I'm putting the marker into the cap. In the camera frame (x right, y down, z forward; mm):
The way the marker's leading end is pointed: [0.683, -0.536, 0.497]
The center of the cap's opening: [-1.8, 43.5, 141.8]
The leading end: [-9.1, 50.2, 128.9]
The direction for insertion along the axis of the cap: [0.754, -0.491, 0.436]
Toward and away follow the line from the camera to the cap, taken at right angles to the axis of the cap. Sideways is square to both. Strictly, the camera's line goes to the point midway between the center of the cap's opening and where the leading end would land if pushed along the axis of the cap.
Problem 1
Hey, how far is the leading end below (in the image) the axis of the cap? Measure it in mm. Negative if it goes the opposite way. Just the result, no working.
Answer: 4
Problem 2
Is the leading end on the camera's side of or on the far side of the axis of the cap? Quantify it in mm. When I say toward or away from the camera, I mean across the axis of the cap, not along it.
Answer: 7 mm to the camera's side
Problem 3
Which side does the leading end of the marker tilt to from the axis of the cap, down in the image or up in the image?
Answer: Up
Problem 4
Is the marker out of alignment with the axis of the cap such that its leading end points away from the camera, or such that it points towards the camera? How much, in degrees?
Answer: 3 degrees away
